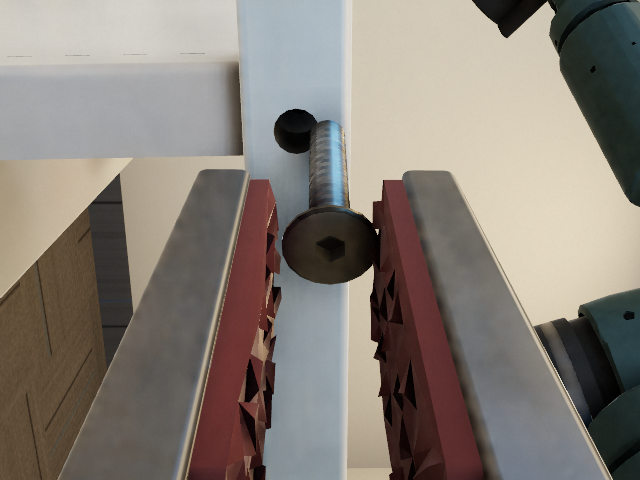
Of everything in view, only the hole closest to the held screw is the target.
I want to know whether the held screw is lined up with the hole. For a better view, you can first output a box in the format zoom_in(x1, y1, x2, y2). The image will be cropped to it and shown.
zoom_in(230, 70, 430, 270)
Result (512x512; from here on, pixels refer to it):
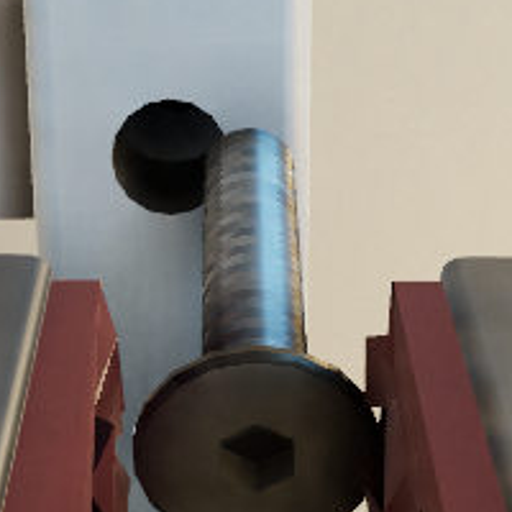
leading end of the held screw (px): (249, 163)
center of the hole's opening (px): (170, 157)
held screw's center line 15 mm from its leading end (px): (253, 316)
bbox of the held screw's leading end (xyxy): [204, 122, 293, 203]
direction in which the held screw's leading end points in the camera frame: [0.00, -0.60, 0.80]

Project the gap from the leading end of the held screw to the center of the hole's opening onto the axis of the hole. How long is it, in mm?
Unclear from nearly end-on: about 0 to 7 mm. A side view would help.
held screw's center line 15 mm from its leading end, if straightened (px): (259, 245)
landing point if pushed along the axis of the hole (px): (247, 151)
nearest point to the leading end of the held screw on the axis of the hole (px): (169, 169)

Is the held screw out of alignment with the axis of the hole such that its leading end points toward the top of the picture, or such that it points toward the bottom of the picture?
up

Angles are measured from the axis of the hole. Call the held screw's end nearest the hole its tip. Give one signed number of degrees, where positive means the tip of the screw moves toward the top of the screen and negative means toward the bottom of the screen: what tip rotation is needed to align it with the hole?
-14

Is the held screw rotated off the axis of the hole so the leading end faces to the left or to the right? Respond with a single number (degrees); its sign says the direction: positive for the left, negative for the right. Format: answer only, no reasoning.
-1

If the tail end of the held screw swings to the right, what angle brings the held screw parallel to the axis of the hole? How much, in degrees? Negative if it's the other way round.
1

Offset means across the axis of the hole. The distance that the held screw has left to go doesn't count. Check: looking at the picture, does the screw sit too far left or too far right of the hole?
Too far right

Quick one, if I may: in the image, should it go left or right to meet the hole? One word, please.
left
